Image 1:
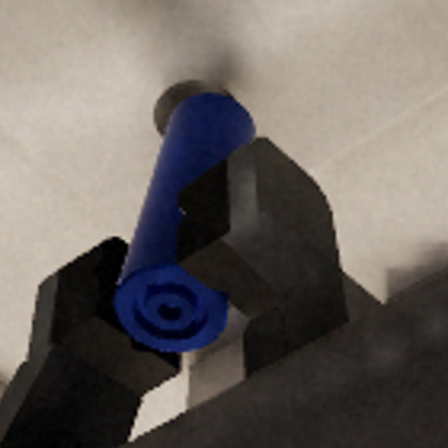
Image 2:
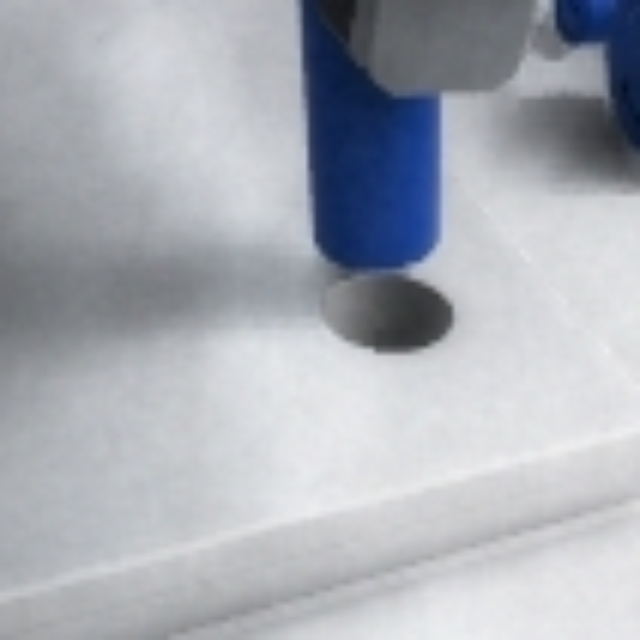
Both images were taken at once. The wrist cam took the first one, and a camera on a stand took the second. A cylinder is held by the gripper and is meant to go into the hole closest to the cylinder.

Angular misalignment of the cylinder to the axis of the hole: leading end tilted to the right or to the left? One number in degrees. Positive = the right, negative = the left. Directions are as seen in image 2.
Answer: +5.2
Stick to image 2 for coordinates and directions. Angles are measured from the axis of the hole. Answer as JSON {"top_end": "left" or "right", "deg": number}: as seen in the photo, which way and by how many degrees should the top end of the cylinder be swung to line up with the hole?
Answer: {"top_end": "right", "deg": 5.2}
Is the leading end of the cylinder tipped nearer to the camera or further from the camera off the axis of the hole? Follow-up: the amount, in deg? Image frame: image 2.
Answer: 2.4° further
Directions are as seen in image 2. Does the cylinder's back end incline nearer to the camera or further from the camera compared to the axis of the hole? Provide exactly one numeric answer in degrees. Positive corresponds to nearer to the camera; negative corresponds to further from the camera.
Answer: +2.4
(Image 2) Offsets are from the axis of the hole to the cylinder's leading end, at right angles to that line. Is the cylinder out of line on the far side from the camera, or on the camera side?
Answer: On the far side from the camera, 4 mm.
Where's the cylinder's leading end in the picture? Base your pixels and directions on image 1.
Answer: (212, 130)
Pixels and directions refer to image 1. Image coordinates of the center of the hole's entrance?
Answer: (197, 118)
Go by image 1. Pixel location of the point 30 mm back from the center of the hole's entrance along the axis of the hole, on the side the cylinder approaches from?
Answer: (184, 220)
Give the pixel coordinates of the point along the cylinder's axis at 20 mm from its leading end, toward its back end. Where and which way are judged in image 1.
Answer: (197, 192)
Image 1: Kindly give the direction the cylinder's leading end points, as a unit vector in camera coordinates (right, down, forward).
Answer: [0.14, -0.51, 0.85]
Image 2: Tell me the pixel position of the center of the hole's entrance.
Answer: (388, 311)
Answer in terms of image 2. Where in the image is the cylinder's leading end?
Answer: (376, 236)
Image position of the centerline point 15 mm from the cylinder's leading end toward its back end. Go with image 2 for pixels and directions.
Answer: (374, 134)
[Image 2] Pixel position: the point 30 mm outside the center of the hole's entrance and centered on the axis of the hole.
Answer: (407, 102)
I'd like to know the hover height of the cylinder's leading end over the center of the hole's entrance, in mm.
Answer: 8
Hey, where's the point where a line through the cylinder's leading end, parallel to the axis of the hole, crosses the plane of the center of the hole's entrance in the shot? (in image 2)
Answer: (372, 291)
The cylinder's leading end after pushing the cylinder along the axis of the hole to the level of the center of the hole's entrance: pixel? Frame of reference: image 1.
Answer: (214, 104)
